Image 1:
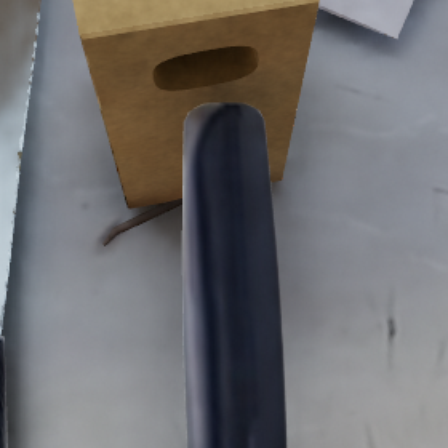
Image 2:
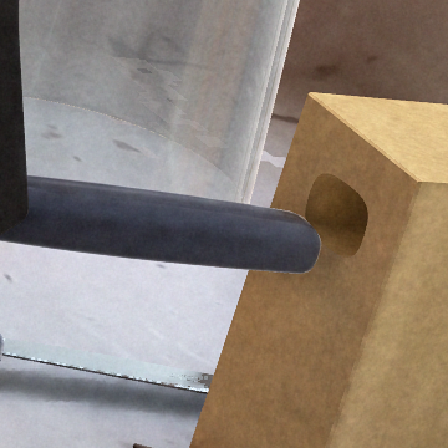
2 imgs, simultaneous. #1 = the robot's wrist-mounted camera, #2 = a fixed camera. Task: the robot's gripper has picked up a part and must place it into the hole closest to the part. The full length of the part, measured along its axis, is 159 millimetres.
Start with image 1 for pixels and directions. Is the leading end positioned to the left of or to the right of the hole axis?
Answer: Right
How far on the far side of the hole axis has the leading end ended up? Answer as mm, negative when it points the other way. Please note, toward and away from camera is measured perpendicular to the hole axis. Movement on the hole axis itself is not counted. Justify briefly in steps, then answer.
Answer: Image 1: leading end at [223, 105], hole at [206, 69]
Image 2: leading end at [312, 244], hole at [336, 215]
Let g be the gap along the axis, d the offset away from image 1's camera, and s the offset to the right in image 1
s ≈ 1.3 mm
In image 1 it looks 5.8 mm out along the axis: 0.88 g + 0.47 d = 5.8
In image 2 it looks 4.8 mm across the axis (down is positive): 0.95 d + 0.31 s = 4.8
Solving: g = 4.1 mm, d = 4.6 mm
Answer: 4.6
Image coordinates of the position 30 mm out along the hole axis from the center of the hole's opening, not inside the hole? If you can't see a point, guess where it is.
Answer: [249, 259]
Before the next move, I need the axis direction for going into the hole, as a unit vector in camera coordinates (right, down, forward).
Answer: [-0.23, -0.94, 0.24]
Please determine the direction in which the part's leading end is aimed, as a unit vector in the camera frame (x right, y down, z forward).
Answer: [-0.05, -0.97, 0.24]
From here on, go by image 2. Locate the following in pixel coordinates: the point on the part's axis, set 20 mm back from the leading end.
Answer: [198, 231]
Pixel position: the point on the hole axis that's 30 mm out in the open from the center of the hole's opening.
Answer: [181, 205]
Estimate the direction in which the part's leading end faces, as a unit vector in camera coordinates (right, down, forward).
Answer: [0.87, 0.09, 0.48]
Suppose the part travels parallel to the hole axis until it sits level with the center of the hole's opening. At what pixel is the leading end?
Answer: [333, 245]
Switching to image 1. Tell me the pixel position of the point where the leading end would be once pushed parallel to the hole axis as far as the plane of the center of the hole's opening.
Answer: [218, 81]
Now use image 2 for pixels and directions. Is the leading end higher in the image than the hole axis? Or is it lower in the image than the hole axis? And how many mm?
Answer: Lower, 4.8 mm
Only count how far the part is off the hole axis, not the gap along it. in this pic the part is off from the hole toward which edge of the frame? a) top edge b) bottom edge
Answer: b
